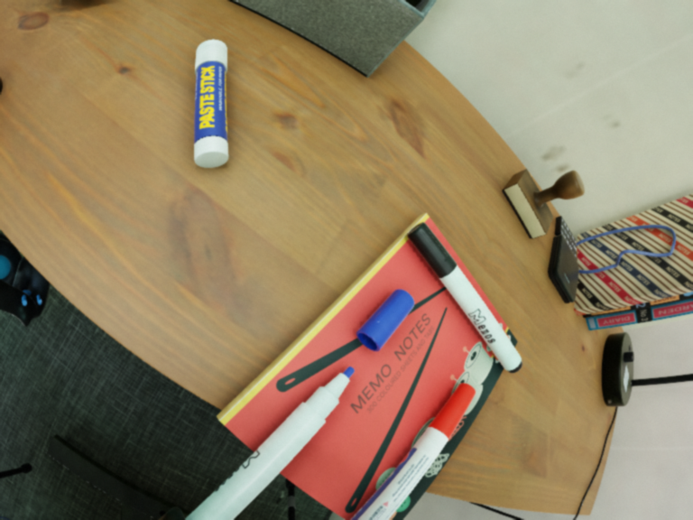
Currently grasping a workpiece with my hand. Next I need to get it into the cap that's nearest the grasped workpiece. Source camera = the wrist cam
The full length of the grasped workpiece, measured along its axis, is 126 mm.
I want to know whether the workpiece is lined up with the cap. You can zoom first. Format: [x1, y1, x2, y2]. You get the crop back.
[290, 300, 410, 420]
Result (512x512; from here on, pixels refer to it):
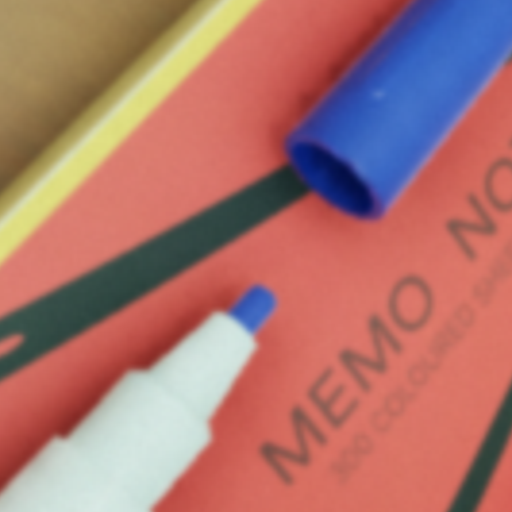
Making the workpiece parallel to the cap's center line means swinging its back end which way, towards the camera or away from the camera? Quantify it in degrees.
0°
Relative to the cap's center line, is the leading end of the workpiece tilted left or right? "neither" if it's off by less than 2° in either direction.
neither
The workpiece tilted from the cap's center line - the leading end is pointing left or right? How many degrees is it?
left, 1°
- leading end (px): [267, 292]
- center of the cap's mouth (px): [332, 178]
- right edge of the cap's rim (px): [371, 211]
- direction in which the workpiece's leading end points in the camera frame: [0.62, -0.59, 0.51]
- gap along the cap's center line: 16 mm
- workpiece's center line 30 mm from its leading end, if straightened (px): [94, 482]
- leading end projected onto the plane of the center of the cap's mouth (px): [348, 199]
